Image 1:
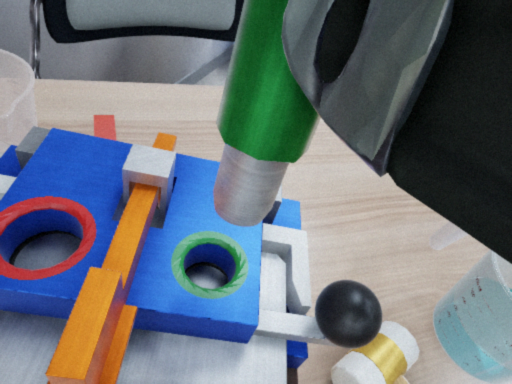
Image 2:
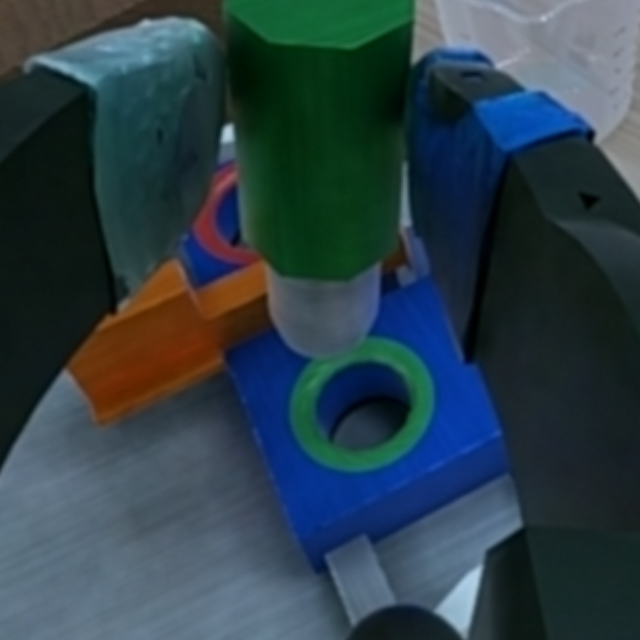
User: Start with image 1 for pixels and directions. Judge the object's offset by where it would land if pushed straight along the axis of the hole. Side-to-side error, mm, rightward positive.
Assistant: 3.9 mm
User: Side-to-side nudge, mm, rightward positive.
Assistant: -3.9 mm
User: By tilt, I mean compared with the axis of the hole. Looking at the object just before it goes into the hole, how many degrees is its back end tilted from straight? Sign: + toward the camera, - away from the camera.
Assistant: -12°
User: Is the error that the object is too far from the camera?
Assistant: No
